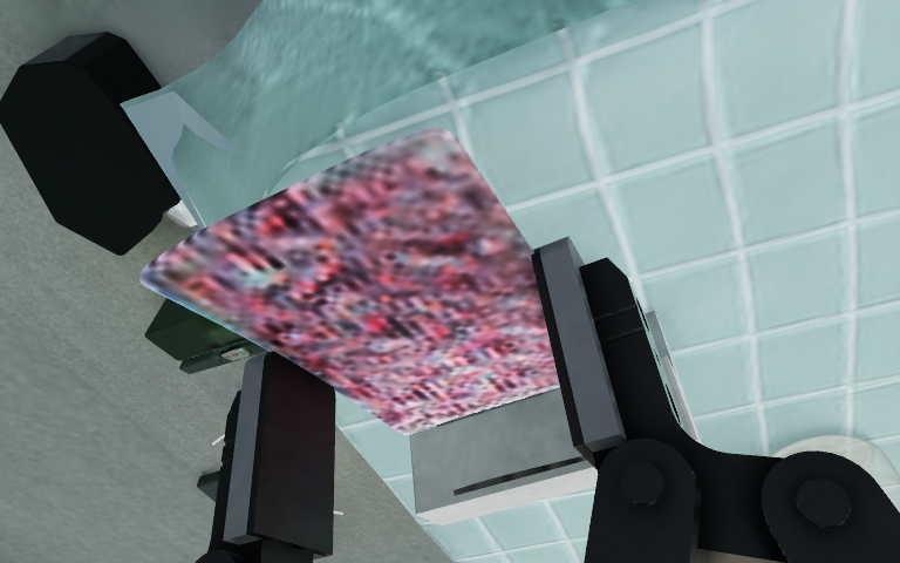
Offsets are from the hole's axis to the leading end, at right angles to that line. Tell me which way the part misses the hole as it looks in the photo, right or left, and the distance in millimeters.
Right, 17 millimeters
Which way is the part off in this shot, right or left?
It's off to the right.
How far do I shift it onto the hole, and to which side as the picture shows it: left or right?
17 mm to the left
